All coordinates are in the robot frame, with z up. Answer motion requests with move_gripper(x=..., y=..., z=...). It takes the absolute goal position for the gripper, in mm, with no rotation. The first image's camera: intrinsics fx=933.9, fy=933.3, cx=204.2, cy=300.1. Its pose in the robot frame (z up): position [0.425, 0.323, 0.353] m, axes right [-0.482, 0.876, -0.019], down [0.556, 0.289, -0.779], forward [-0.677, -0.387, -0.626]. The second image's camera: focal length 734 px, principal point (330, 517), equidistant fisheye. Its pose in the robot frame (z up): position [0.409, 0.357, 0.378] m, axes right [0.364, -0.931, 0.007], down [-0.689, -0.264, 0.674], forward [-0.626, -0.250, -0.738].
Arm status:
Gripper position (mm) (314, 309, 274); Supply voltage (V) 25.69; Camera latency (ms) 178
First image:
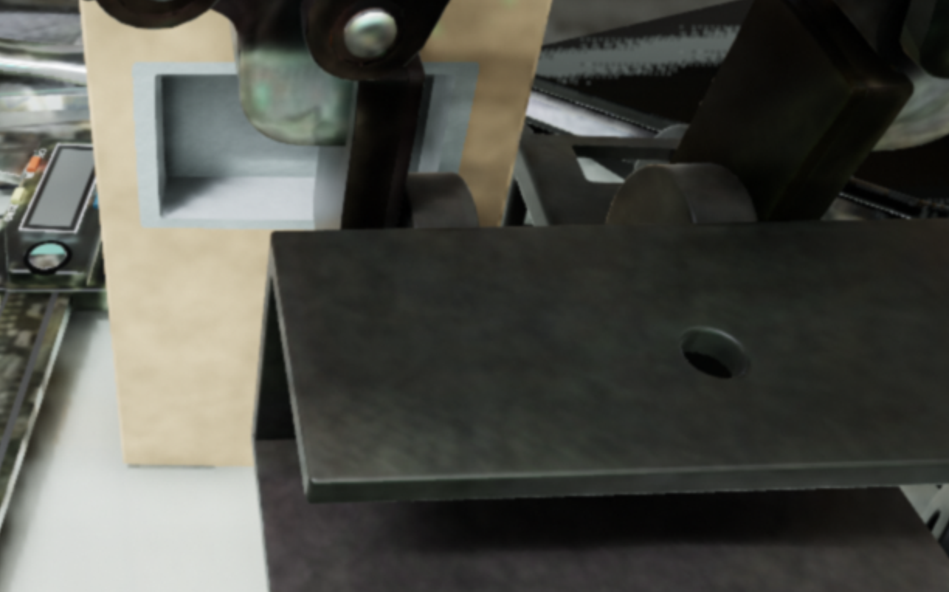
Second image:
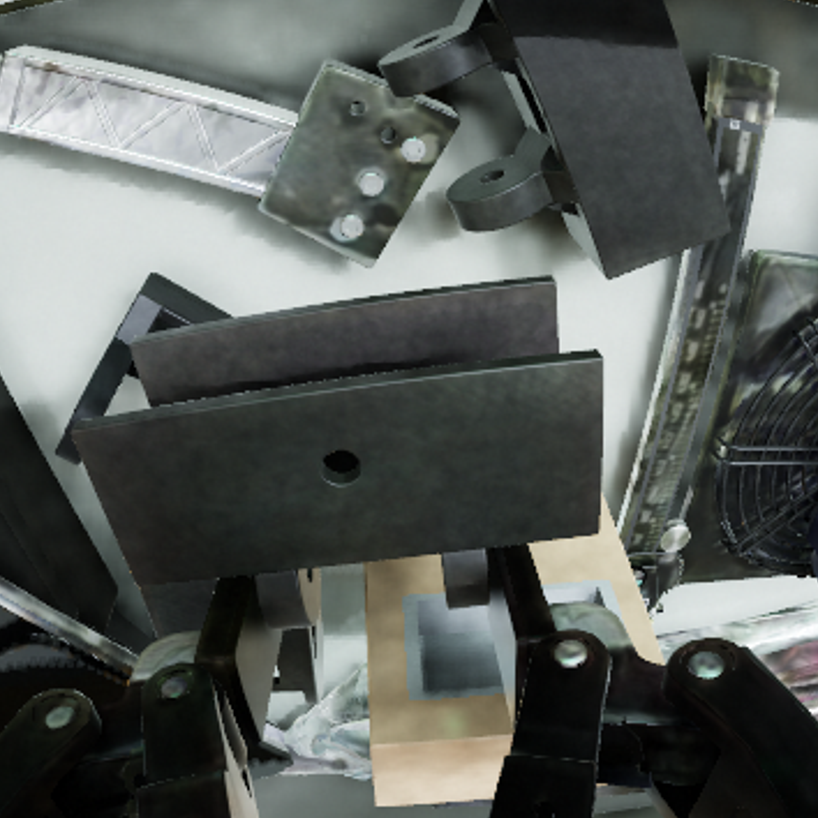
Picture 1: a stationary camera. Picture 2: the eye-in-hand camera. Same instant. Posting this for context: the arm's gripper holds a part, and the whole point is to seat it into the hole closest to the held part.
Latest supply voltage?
25.69 V
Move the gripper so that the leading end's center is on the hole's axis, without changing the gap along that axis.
move_gripper(x=327, y=283, z=271)
